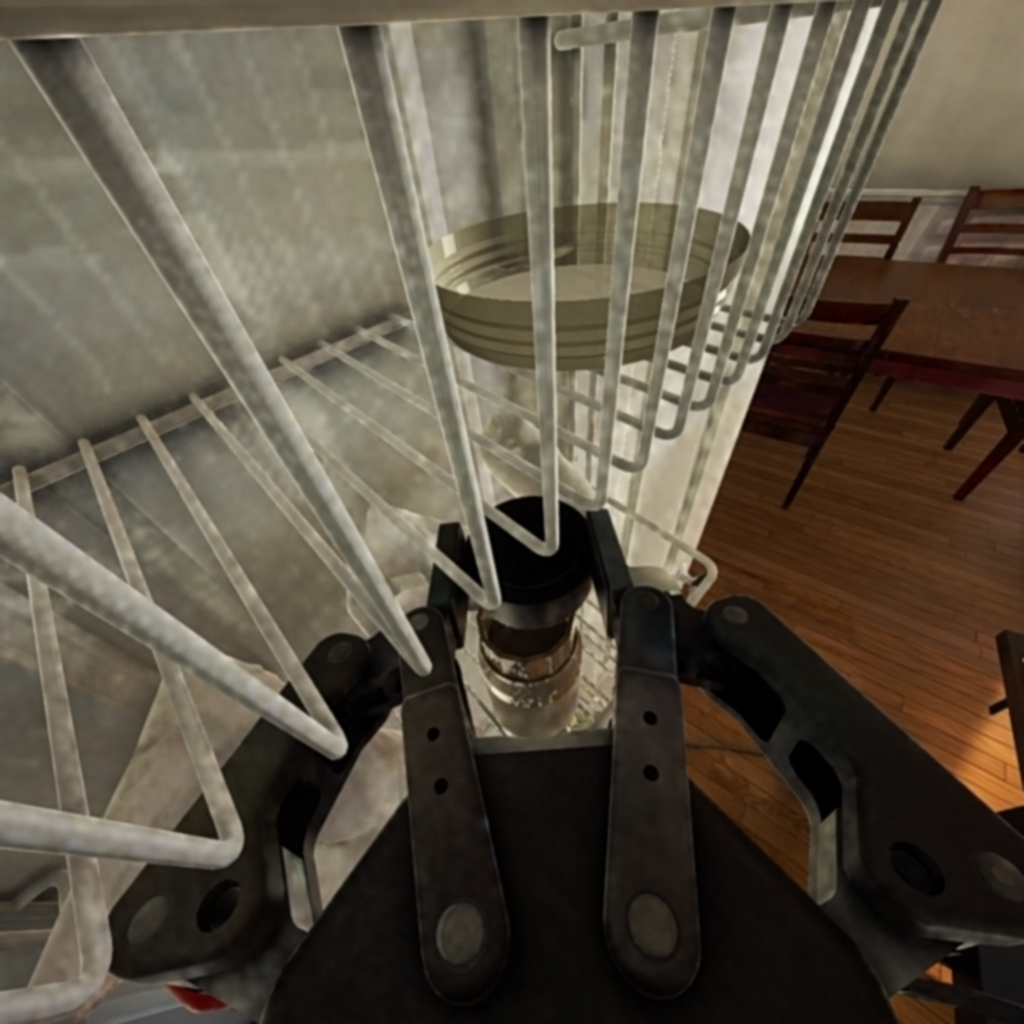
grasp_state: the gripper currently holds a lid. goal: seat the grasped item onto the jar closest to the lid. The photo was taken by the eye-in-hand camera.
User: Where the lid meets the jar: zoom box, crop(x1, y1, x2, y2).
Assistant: crop(430, 500, 650, 720)
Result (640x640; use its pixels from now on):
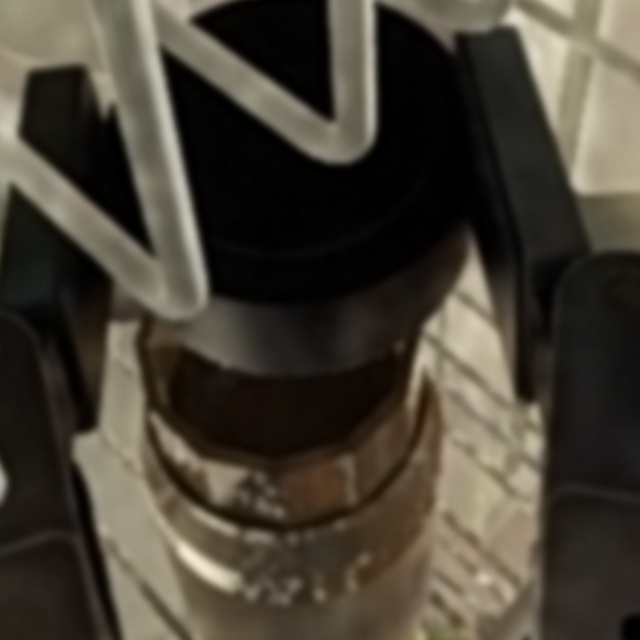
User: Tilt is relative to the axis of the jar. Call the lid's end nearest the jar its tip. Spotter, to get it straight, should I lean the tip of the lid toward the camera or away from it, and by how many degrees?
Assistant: Toward the camera, 4°
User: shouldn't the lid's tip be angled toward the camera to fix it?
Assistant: yes
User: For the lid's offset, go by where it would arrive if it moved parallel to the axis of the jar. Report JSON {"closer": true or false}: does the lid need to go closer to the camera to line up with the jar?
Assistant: {"closer": true}
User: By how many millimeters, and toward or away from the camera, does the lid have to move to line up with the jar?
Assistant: 5.6 mm toward the camera.
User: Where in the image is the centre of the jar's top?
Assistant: [275, 334]
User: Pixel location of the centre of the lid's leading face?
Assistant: [296, 211]
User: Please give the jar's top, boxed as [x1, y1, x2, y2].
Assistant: [134, 217, 418, 471]
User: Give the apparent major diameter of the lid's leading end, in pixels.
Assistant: 351
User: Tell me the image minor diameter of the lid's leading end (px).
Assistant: 300
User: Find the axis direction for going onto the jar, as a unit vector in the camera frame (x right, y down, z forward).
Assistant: [0.11, 0.69, 0.71]
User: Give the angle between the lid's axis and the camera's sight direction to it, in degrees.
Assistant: 32
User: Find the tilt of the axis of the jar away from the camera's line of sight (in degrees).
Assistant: 30
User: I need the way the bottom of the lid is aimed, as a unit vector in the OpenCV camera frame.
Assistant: [0.11, 0.64, 0.76]
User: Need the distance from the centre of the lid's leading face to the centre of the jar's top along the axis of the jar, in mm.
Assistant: 19.3
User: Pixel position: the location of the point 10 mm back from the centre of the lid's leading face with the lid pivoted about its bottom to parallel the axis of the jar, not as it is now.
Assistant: [290, 163]
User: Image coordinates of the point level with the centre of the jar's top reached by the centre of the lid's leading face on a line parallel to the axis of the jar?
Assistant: [306, 293]
